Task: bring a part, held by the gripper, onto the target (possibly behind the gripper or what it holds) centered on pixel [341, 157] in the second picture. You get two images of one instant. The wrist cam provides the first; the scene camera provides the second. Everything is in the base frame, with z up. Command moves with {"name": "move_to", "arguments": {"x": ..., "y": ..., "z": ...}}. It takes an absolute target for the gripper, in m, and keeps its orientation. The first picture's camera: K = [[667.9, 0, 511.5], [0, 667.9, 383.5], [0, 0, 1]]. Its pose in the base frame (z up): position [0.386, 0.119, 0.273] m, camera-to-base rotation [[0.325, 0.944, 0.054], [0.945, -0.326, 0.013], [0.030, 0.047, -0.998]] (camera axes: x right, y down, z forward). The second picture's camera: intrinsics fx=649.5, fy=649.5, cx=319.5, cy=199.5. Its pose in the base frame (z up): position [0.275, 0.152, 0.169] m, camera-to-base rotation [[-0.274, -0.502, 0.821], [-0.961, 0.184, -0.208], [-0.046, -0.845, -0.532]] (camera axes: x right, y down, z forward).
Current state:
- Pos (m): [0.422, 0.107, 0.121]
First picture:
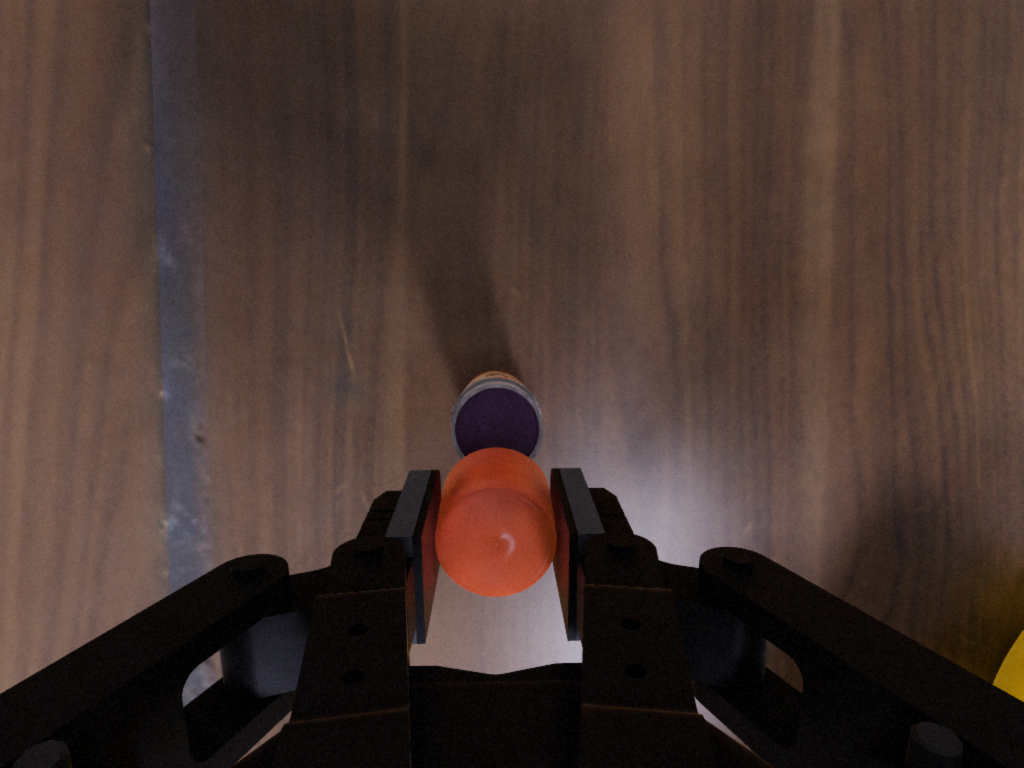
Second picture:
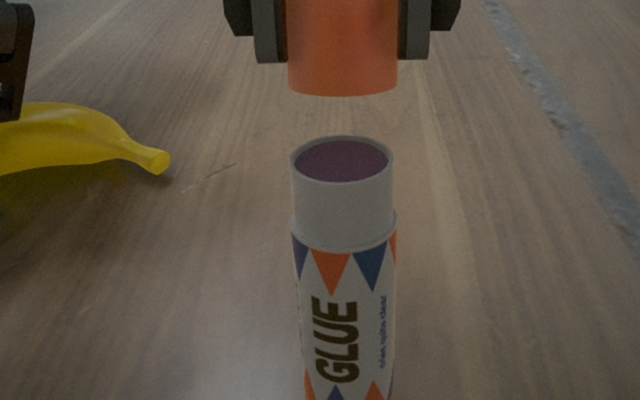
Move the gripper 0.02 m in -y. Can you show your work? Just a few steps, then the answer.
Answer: Now at [0.422, 0.107, 0.121]
Move by [0.000, -0.020, 0.000]
x: 0.422 + 0.000 = 0.422
y: 0.107 - 0.020 = 0.087
z: 0.121 + 0.000 = 0.121
So: {"name": "move_to", "arguments": {"x": 0.422, "y": 0.087, "z": 0.121}}

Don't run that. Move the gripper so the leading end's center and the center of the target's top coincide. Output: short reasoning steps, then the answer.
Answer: Now at [0.422, 0.107, 0.121]
Move by [-0.015, 0.005, -0.012]
x: 0.422 - 0.015 = 0.407
y: 0.107 + 0.005 = 0.112
z: 0.121 - 0.012 = 0.109
So: {"name": "move_to", "arguments": {"x": 0.407, "y": 0.112, "z": 0.109}}
